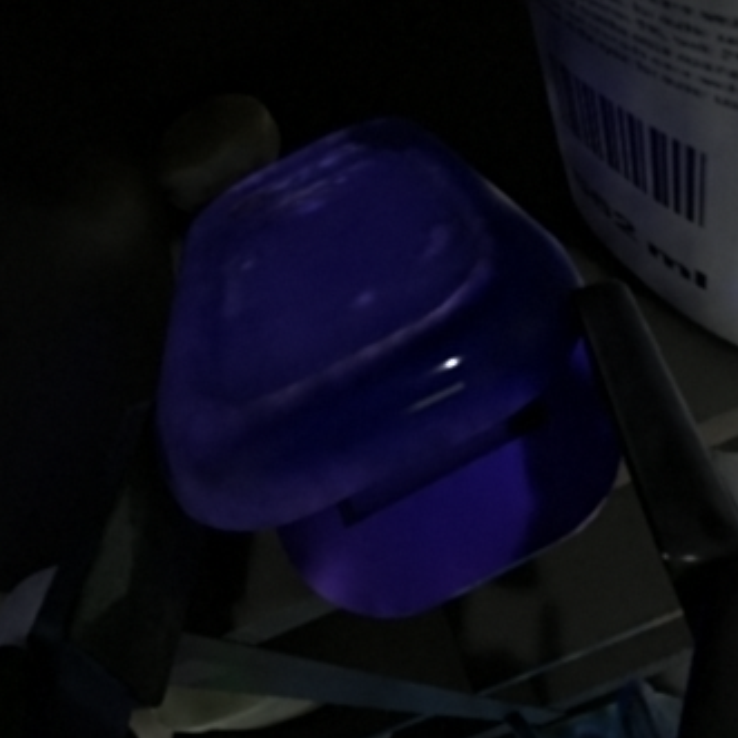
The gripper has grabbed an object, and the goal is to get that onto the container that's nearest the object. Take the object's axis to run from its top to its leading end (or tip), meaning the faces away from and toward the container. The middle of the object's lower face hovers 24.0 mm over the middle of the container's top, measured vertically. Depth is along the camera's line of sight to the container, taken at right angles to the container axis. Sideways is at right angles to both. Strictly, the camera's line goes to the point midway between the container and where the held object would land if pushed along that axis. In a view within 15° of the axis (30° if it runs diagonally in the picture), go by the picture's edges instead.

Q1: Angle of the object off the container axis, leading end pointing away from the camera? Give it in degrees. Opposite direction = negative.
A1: -23
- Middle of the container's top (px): (372, 317)
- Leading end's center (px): (333, 268)
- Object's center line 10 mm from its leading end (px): (312, 230)
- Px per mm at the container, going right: 4.3
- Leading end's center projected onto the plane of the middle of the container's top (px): (370, 320)
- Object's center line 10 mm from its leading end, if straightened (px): (314, 243)
